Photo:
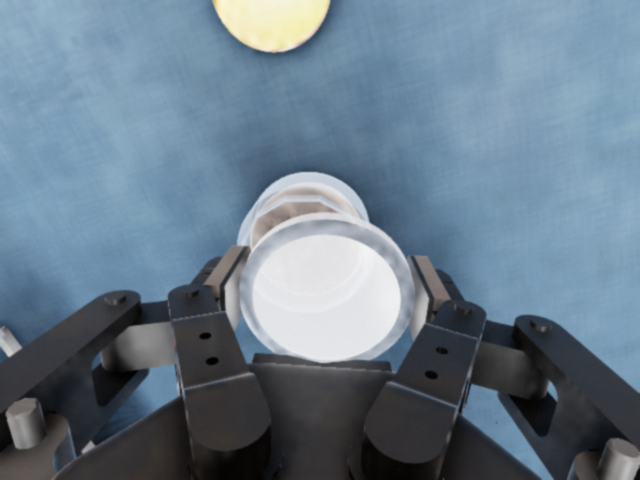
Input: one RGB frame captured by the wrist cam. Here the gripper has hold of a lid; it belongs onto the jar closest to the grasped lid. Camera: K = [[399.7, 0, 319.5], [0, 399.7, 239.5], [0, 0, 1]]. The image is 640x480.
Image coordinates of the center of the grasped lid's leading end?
(326, 291)
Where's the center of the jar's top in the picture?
(304, 258)
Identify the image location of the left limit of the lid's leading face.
(242, 280)
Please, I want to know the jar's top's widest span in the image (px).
130
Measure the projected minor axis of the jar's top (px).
115
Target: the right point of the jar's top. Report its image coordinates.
(368, 266)
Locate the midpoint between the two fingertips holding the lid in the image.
(327, 275)
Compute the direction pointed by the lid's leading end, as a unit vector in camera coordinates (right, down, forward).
[0.05, -0.42, 0.91]
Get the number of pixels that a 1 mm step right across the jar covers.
2.3
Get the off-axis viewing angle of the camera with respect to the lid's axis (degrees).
32
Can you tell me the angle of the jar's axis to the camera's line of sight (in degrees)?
26
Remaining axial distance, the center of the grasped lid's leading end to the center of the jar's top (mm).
26.4 mm
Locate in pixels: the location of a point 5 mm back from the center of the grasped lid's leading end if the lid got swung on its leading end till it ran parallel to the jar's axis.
(326, 298)
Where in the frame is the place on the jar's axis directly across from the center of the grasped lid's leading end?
(298, 289)
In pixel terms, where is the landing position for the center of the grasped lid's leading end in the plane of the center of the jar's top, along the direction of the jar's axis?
(328, 259)
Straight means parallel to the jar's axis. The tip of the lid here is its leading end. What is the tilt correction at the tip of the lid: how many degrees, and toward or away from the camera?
2° away from the camera
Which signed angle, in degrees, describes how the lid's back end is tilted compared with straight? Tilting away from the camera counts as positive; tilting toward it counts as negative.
+2°
